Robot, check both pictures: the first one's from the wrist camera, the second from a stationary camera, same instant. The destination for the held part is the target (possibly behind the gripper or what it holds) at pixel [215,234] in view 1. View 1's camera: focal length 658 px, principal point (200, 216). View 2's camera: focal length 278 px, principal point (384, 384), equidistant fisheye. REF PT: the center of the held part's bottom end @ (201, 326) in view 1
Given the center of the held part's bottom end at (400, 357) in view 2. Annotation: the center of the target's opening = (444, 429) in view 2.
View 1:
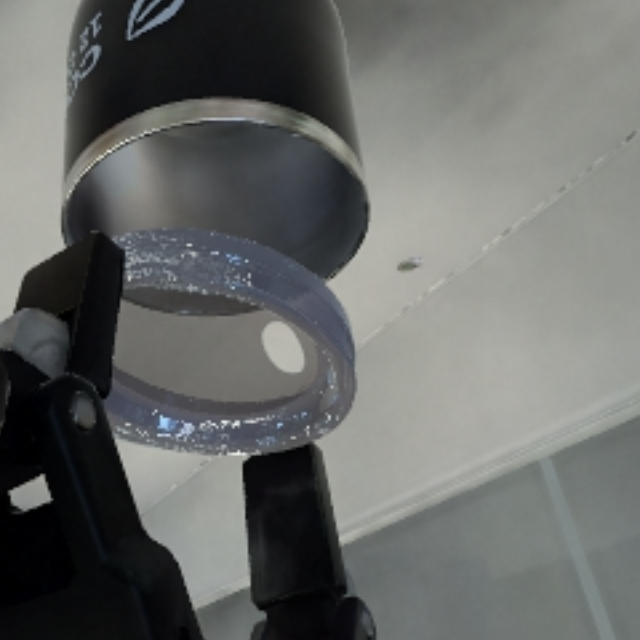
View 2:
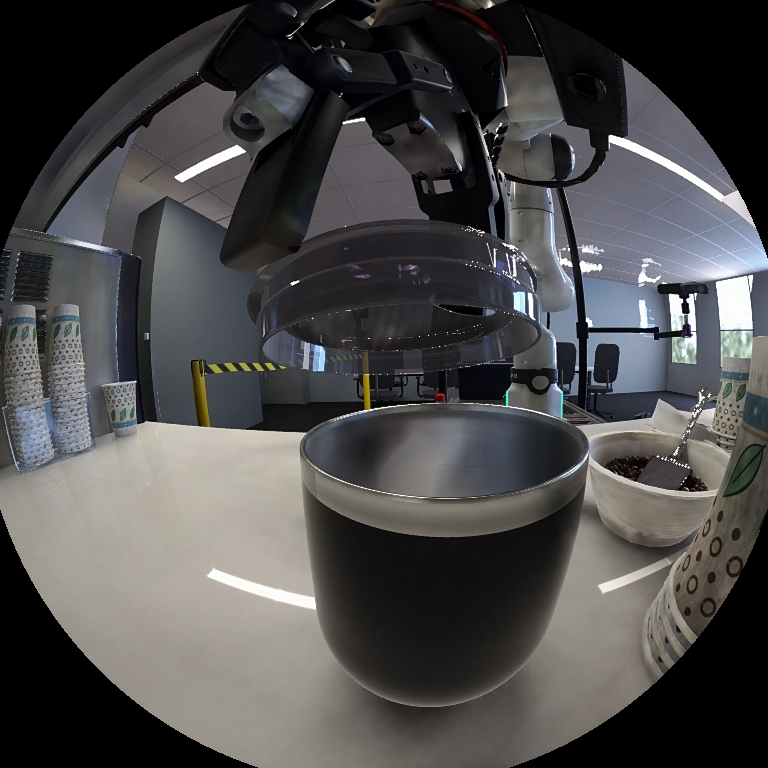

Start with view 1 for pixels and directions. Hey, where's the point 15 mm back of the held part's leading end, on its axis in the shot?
(190, 379)
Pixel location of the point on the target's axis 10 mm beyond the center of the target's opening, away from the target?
(217, 266)
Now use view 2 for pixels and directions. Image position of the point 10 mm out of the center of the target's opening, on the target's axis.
(444, 394)
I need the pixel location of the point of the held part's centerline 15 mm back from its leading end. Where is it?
(398, 304)
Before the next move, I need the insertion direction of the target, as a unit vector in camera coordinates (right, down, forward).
[0.04, 0.99, 0.11]
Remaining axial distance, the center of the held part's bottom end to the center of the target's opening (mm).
20.5 mm
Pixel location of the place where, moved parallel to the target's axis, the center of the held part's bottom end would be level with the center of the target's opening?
(403, 431)
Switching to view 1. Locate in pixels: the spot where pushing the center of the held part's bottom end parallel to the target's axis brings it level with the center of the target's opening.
(199, 260)
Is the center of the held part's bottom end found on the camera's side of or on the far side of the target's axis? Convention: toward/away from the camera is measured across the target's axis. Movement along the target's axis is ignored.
Far side
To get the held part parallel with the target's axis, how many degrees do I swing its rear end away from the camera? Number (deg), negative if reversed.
4
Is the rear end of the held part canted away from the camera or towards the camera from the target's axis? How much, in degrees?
Towards, 4°
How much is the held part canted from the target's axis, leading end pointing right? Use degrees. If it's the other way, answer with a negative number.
11
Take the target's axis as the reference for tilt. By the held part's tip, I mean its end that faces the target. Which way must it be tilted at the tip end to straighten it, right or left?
left
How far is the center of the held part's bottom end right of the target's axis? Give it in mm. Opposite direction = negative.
-4.7
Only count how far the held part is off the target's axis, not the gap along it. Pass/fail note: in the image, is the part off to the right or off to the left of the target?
Off to the left
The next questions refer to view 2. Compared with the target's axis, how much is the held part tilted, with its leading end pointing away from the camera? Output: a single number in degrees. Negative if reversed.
-12
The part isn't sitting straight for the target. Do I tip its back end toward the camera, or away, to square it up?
Toward
